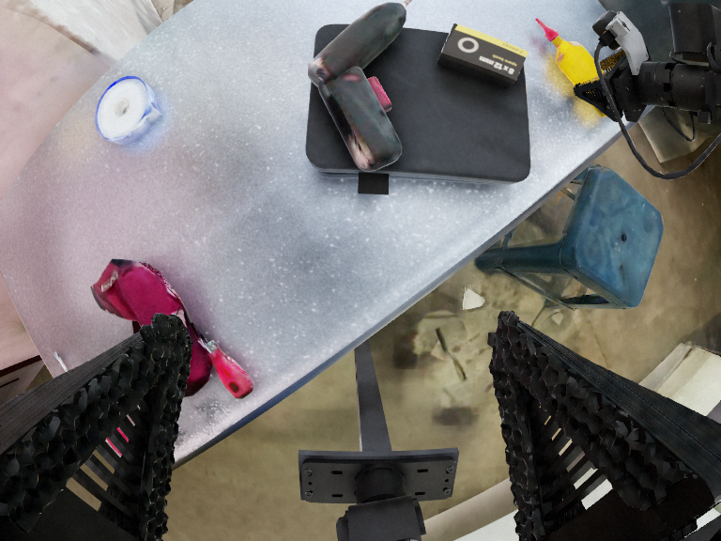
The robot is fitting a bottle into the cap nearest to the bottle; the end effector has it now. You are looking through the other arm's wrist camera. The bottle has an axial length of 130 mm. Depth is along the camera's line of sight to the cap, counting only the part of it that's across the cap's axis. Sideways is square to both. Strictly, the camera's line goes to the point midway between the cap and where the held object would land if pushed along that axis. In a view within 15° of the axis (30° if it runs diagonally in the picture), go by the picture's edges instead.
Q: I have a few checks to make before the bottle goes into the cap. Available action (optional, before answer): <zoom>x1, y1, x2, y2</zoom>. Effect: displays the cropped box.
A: <zoom>500, 0, 600, 100</zoom>
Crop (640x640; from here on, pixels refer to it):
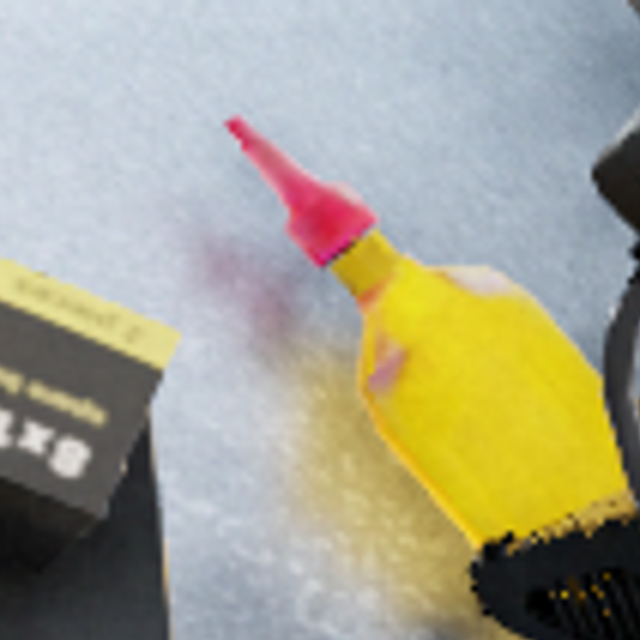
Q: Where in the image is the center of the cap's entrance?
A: (348, 243)
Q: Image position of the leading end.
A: (351, 248)
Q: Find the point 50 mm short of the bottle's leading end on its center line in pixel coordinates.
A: (501, 419)
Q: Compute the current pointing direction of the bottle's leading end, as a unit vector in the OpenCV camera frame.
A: [-0.70, -0.71, -0.12]
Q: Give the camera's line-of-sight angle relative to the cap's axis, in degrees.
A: 87 deg
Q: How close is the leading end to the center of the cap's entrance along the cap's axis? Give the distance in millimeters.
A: 1.4 mm
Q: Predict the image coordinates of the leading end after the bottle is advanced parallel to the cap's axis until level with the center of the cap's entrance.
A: (347, 243)
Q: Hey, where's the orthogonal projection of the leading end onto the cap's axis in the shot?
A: (353, 248)
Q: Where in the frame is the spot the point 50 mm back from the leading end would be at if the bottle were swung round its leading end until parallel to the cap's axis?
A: (498, 422)
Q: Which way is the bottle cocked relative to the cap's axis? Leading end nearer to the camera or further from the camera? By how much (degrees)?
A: Nearer, 4 deg
